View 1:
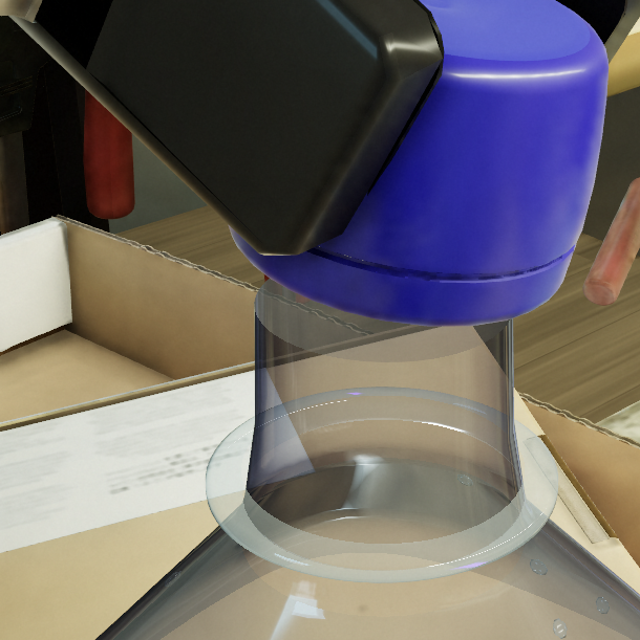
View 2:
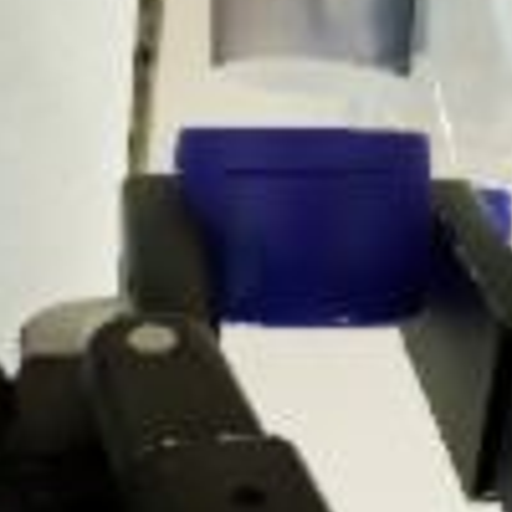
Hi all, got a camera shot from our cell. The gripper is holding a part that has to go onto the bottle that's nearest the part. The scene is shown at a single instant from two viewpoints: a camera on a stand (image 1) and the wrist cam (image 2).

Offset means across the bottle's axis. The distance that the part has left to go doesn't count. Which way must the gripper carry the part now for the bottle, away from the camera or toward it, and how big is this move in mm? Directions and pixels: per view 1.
Away from the camera, 1 mm.
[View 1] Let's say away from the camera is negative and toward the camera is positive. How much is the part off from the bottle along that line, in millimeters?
+1 mm
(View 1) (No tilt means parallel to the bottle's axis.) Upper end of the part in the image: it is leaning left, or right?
right
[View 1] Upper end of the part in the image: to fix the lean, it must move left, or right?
left
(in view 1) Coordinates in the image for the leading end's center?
(399, 249)
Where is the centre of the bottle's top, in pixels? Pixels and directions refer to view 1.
(384, 300)
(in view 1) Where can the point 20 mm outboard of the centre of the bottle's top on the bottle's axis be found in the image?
(383, 82)
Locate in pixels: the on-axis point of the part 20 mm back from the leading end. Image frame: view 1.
(433, 24)
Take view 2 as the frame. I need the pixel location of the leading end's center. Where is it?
(302, 128)
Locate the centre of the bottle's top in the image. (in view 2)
(310, 78)
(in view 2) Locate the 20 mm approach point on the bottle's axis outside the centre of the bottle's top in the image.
(300, 253)
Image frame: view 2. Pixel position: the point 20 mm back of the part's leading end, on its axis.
(300, 302)
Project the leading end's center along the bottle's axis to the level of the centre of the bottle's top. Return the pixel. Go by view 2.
(305, 81)
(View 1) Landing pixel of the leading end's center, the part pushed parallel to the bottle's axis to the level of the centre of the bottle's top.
(399, 306)
